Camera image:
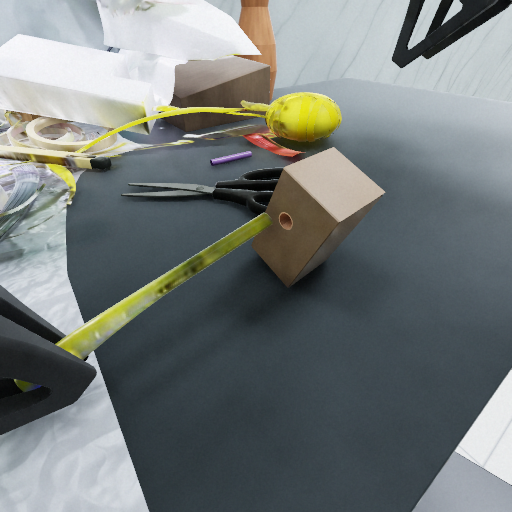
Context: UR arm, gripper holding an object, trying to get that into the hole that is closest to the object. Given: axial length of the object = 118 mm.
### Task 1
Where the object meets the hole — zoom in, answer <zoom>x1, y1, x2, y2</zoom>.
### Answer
<zoom>220, 190, 320, 290</zoom>
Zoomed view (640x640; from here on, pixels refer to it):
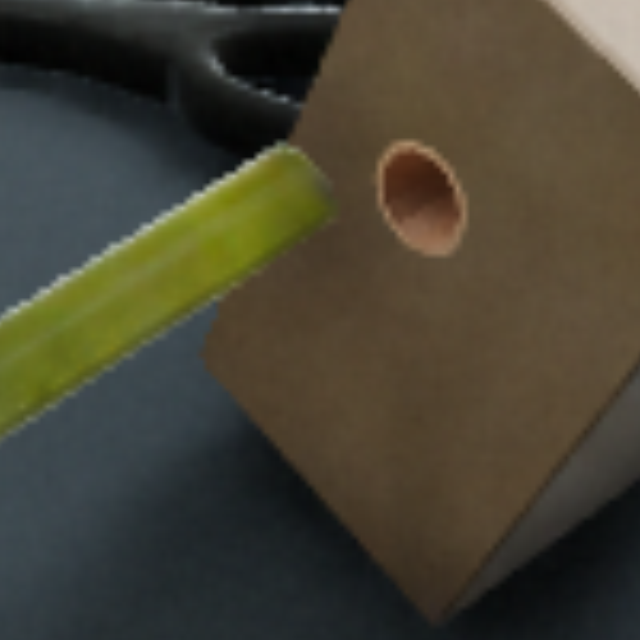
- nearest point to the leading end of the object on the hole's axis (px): (365, 229)
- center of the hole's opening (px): (420, 199)
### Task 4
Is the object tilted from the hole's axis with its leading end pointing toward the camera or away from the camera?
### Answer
toward
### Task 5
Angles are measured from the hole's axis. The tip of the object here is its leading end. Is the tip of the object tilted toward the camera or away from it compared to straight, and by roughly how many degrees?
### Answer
Toward the camera, 5°
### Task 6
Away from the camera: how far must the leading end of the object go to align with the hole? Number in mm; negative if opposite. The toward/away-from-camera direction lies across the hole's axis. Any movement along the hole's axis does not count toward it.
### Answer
-3.0
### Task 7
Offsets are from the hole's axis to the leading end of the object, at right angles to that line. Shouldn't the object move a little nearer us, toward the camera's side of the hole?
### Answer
Yes
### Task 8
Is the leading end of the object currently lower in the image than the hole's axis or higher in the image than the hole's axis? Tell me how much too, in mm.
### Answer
higher, 5.5 mm
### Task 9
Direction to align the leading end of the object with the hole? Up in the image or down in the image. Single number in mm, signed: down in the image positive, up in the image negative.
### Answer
5.5
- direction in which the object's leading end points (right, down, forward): [0.73, -0.53, 0.42]
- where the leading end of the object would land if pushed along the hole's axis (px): (368, 149)
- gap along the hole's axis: 6.3 mm
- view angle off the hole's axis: 50 degrees
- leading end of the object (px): (312, 178)
